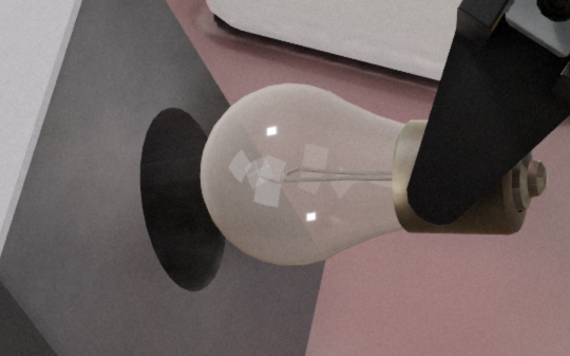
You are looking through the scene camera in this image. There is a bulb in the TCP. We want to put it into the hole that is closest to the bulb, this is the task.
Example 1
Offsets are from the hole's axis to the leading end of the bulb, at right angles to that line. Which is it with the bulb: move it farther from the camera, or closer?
Move it closer to the camera, 1.6 mm.

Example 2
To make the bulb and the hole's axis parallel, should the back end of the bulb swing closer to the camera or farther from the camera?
closer

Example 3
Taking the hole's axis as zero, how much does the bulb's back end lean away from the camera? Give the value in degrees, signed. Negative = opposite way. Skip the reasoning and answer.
+4.2

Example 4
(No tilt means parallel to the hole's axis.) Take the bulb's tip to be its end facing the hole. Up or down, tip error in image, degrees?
Up 8.7°

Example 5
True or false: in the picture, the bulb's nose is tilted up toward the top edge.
True
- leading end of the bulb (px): (206, 173)
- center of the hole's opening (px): (184, 199)
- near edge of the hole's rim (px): (142, 205)
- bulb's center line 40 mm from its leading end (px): (483, 177)
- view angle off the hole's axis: 63.4 degrees
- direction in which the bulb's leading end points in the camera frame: [-0.95, -0.01, 0.31]
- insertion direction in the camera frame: [-0.91, 0.13, 0.38]
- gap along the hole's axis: 0.0031 m
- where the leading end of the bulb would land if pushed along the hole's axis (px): (186, 176)
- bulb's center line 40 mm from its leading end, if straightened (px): (473, 133)
